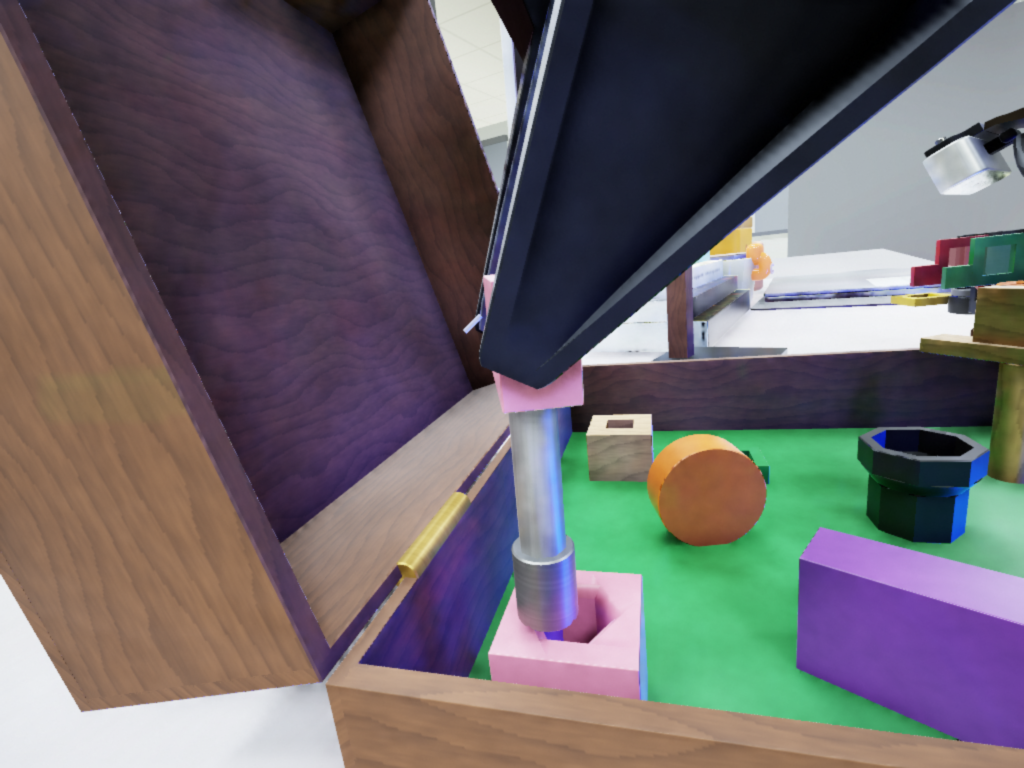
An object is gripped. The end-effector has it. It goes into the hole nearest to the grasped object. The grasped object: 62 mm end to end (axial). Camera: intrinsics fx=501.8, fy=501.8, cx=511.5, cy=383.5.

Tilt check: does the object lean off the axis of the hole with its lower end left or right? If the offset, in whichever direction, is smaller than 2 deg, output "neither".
neither
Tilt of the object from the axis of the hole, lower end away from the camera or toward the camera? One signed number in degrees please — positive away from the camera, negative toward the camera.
0
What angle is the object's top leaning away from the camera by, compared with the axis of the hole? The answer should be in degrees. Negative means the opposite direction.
0
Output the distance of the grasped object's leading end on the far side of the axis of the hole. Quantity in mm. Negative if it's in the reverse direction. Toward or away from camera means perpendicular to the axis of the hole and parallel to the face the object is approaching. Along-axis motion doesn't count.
-2
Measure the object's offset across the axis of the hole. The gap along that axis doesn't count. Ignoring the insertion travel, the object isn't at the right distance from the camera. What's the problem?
It's too close to the camera.
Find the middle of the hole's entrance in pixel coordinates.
(571, 609)
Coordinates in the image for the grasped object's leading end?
(547, 611)
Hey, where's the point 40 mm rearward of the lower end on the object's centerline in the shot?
(532, 407)
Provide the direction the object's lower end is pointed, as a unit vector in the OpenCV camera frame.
[0.08, 0.97, 0.24]
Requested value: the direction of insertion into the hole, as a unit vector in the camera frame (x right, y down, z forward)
[0.11, 0.97, 0.23]
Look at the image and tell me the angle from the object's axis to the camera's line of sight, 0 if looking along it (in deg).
52 deg
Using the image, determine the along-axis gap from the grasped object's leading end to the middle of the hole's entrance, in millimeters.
2 mm
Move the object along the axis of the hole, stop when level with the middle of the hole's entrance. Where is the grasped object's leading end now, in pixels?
(548, 620)
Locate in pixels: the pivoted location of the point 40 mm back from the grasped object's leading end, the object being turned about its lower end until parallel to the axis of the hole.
(526, 407)
